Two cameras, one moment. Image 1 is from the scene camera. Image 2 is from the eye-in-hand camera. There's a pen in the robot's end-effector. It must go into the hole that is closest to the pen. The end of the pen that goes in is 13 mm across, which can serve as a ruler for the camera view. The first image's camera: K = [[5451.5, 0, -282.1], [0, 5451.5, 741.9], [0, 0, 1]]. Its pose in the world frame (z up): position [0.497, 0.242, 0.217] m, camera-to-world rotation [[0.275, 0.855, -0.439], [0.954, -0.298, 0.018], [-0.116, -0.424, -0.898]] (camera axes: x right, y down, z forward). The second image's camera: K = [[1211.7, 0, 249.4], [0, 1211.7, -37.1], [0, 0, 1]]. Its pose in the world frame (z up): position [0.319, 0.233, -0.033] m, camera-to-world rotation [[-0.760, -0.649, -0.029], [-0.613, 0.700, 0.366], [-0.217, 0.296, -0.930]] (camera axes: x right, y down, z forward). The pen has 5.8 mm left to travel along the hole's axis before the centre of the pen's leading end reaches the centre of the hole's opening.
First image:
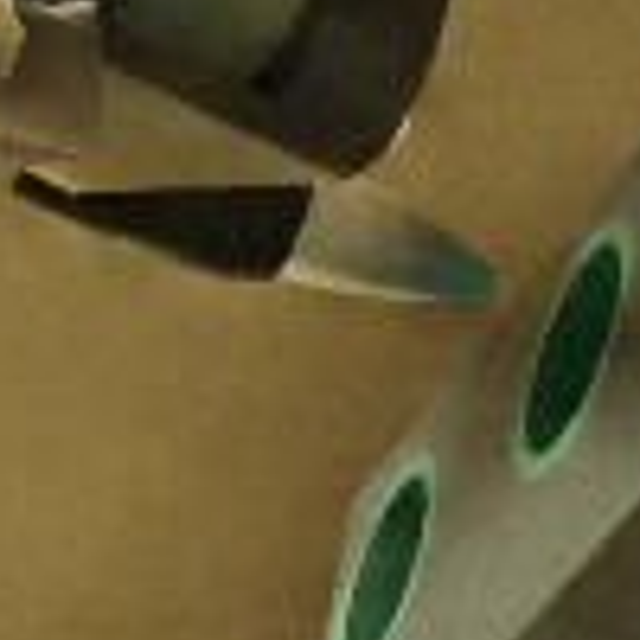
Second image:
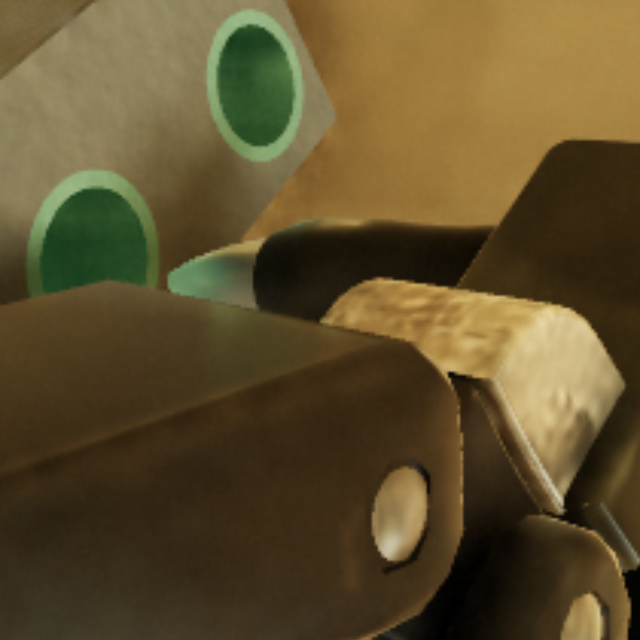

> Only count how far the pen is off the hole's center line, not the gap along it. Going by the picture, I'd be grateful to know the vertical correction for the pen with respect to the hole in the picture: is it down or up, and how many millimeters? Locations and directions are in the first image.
Down, 3 mm
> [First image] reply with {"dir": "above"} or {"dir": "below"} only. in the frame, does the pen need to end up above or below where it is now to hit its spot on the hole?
{"dir": "below"}
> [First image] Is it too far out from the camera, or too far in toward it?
Too far out from the camera, 7 mm.
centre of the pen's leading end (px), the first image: [493, 283]
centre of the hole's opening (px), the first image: [572, 349]
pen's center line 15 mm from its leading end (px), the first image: [314, 223]
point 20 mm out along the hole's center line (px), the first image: [330, 264]
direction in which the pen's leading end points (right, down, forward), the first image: [0.94, 0.30, 0.14]
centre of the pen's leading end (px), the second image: [172, 281]
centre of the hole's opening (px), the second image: [96, 261]
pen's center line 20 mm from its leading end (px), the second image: [306, 280]
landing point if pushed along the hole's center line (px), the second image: [138, 281]
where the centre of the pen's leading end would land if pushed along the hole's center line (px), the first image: [562, 308]
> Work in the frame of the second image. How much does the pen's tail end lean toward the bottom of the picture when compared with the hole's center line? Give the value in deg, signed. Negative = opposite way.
-1
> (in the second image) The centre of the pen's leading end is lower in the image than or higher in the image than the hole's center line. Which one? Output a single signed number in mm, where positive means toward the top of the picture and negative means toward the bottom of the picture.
-2
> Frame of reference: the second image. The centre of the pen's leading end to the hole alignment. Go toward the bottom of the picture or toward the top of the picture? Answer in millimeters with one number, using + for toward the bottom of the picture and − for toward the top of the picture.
-2
